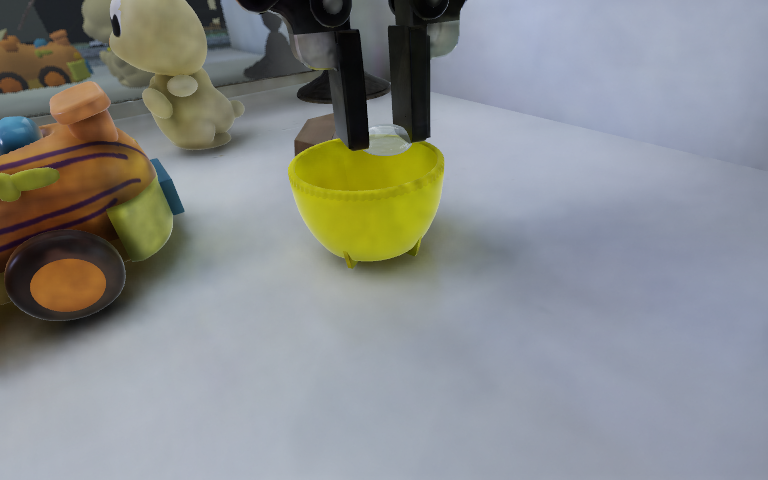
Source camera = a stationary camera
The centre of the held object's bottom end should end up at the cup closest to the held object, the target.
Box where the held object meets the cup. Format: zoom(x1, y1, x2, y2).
zoom(220, 0, 570, 350)
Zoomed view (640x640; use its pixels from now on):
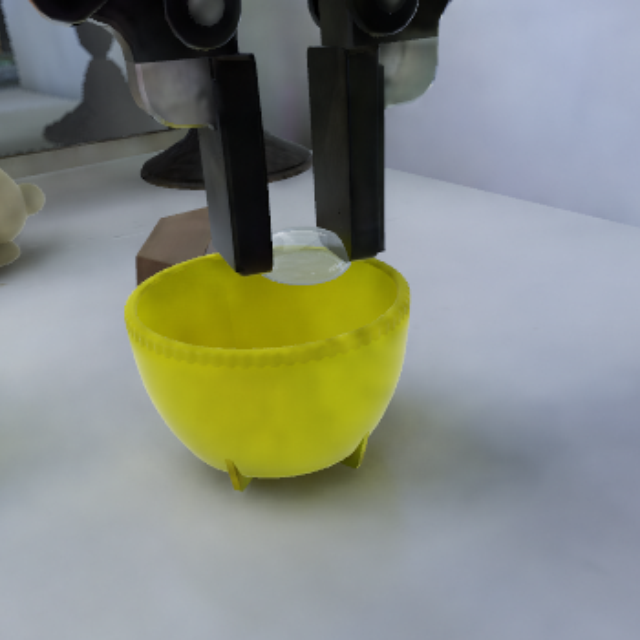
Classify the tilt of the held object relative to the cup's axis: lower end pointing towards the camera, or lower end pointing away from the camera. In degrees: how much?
away, 4.3 degrees
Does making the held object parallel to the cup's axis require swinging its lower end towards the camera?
yes
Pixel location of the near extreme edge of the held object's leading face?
(305, 289)
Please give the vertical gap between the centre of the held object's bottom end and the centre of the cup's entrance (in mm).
3.6 mm
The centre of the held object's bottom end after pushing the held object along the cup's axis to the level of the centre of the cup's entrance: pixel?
(303, 285)
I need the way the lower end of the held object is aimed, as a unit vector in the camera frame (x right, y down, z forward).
[0.03, 0.79, 0.61]
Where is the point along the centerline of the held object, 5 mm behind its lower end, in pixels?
(302, 244)
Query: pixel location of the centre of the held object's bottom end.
(302, 268)
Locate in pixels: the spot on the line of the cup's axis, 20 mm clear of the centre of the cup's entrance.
(258, 189)
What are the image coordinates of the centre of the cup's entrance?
(266, 290)
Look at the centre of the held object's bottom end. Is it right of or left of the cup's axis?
right
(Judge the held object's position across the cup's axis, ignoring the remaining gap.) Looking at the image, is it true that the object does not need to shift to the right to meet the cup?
Yes
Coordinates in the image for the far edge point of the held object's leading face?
(300, 249)
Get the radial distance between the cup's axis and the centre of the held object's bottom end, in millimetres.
7.8 mm
